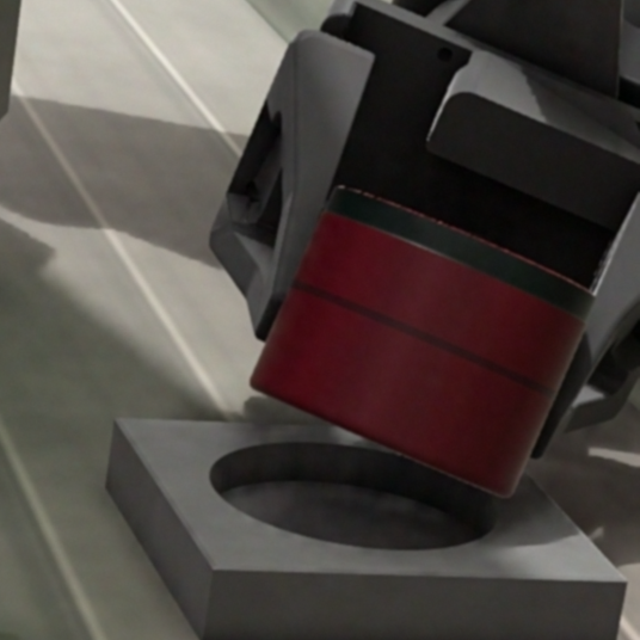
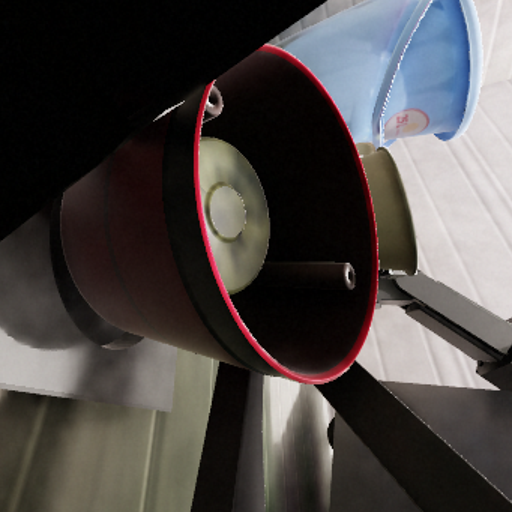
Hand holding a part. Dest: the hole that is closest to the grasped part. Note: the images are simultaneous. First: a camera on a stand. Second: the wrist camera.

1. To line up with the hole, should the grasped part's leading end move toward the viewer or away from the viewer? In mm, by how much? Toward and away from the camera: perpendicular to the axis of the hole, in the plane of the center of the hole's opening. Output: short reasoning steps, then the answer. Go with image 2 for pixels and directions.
Image 2: leading end at (159, 222), hole at (127, 238)
Image 1: leading end at (377, 443), hole at (353, 494)
Let g be the gap along the axis, d the offset away from image 2's camera, and s the offset downward in image 2
s ≈ -3.8 mm
In image 2 it looks 10.6 mm out along the axis: 0.82 g + 0.57 d + 0.01 s = 10.6
In image 1 it looks 12.5 mm out along the axis: 0.94 g - 0.27 d + 0.21 s = 12.5
Solving: g = 13.8 mm, d = -1.2 mm
Answer: 1.2 mm away
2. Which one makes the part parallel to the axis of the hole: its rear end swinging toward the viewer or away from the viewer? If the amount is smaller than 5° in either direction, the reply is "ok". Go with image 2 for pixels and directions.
Away
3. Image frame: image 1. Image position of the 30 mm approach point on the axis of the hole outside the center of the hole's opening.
(372, 373)
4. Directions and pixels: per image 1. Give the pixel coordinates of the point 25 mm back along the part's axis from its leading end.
(420, 344)
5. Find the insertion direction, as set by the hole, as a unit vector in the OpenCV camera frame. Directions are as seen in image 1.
[-0.12, 0.94, 0.33]
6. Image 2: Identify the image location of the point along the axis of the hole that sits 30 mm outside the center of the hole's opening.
(209, 228)
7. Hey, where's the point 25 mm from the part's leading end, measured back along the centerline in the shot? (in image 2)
(217, 213)
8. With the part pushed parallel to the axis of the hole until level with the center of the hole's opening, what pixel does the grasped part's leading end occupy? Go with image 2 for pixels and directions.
(124, 228)
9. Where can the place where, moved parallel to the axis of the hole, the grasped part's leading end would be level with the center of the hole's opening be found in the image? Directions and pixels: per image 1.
(368, 498)
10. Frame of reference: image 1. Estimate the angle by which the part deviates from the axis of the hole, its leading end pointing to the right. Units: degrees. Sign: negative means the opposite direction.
-14
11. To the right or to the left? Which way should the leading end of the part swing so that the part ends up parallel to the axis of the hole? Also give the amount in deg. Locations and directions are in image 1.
14° right
